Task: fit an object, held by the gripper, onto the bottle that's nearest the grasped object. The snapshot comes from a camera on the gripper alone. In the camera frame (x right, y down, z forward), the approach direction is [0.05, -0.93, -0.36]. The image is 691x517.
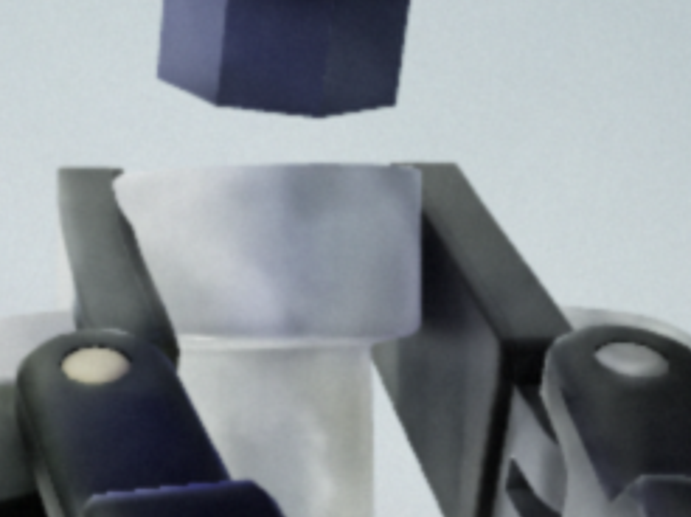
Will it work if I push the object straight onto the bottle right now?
Not yet. Tilt the object's rear end 8° left and 23° to the far side, pivoting on its leading end. Then guide it straight on.
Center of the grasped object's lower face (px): [265, 174]
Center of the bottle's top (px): [279, 78]
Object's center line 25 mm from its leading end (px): [272, 441]
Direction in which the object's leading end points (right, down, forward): [-0.02, -1.00, 0.05]
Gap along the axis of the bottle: 9.4 mm
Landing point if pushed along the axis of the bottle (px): [275, 79]
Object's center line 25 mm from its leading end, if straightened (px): [239, 409]
